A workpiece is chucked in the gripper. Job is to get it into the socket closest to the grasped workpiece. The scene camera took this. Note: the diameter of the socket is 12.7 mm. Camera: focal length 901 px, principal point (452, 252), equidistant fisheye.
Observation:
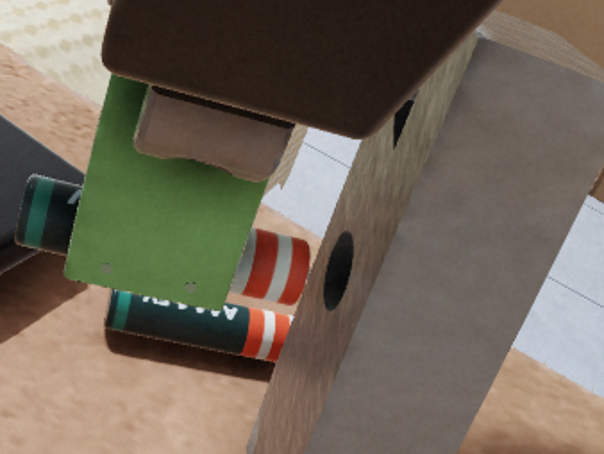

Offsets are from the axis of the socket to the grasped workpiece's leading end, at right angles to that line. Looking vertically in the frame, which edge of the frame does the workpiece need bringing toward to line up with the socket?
The top edge
